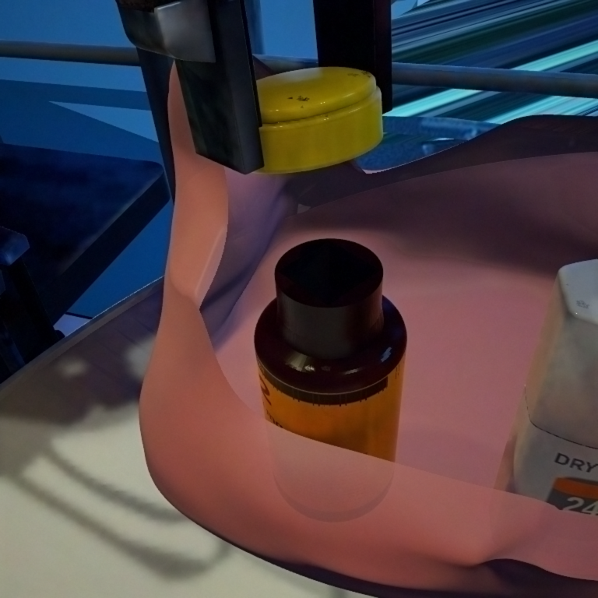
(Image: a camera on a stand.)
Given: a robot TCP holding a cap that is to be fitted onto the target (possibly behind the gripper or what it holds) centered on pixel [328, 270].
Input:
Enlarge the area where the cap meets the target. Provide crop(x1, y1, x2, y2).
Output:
crop(140, 20, 470, 350)
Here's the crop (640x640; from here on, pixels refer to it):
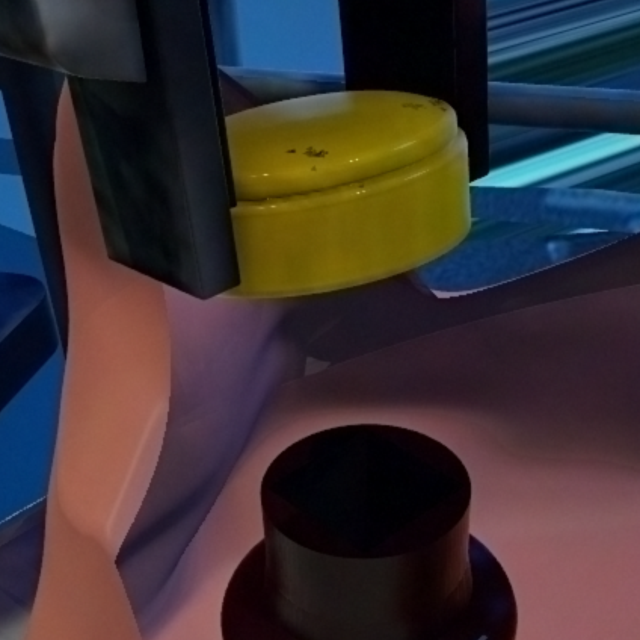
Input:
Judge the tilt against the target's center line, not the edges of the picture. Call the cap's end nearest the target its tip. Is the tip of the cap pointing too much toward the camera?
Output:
Yes
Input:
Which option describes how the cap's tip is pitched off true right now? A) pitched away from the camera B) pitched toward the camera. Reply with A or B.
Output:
B
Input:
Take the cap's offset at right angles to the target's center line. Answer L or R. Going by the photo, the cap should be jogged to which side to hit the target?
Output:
R
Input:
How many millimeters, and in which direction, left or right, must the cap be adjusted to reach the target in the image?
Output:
5.1 mm, right
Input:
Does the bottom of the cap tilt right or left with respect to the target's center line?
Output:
Right
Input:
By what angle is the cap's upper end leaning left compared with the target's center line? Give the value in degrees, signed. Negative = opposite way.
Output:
7
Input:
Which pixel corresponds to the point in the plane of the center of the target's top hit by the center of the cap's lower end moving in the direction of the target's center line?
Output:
x=330, y=461
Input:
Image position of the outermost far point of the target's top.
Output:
x=362, y=423
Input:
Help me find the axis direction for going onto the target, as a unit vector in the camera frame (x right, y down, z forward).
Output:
[0.05, 0.74, 0.67]
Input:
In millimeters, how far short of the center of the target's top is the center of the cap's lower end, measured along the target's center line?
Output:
37.0 mm
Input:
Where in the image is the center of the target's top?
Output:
x=365, y=487
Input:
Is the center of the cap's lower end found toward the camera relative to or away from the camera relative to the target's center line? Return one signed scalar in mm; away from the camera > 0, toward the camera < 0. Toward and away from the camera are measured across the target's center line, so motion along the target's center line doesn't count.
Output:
6.5
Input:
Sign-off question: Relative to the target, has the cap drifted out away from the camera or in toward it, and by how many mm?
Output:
Out away from the camera, 6.5 mm
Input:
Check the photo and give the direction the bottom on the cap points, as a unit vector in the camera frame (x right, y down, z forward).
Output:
[0.16, 0.85, 0.50]
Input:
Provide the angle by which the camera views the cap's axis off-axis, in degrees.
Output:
74°
